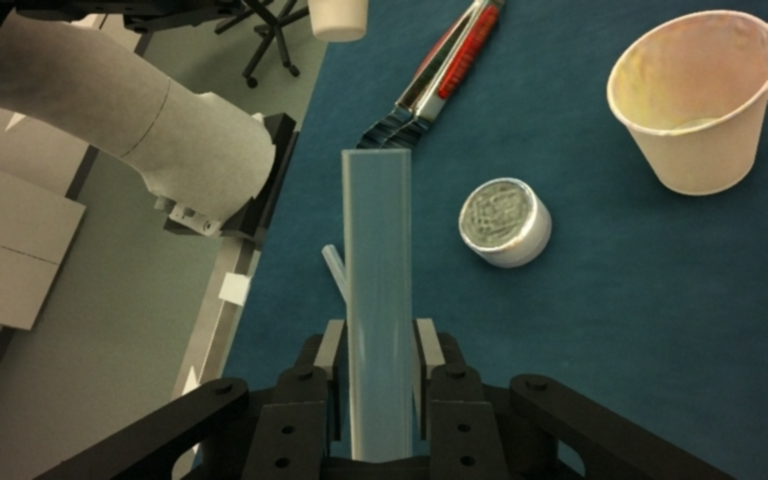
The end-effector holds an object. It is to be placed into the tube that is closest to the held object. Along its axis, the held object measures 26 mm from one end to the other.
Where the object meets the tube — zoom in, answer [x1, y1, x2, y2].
[190, 0, 450, 260]
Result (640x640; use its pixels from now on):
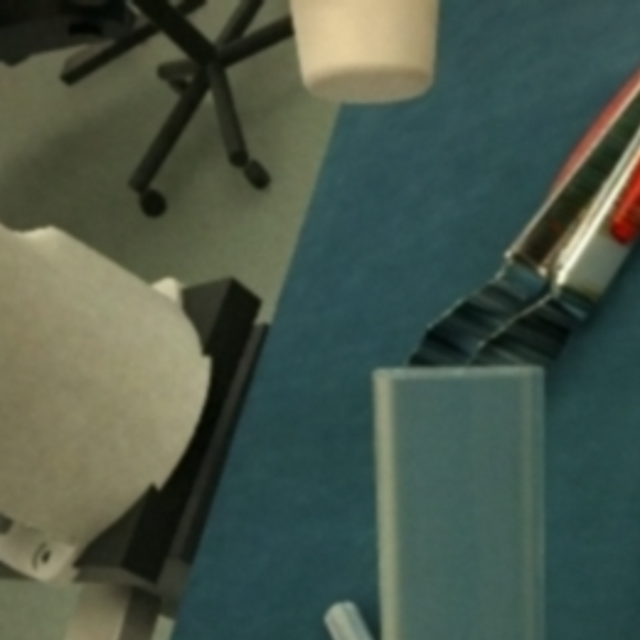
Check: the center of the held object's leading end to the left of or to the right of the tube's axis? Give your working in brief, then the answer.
Leading end at (368, 89), tube at (458, 367)
Gap along the axis ≈ 32.3 mm
Pushed straight in, it lands at (377, 368)
Its miss has a component of 80.3 px to the left
Scale that way ≈ 8.13 px/mm
Offset = 80.3 / 8.13 = 9.9 mm
Final answer: Left
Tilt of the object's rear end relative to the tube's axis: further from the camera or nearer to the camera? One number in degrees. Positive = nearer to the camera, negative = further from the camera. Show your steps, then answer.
If it were straight, the object would be seen about 103° from end-on
It's seen about 103° from end-on
Its rear end leans 103 - 103 = 0°
Final answer: 0
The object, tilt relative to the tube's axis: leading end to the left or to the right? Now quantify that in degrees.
Right, 1°
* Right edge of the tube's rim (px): (533, 366)
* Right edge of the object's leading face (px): (433, 87)
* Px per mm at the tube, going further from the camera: 0.3
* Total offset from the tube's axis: 9.9 mm
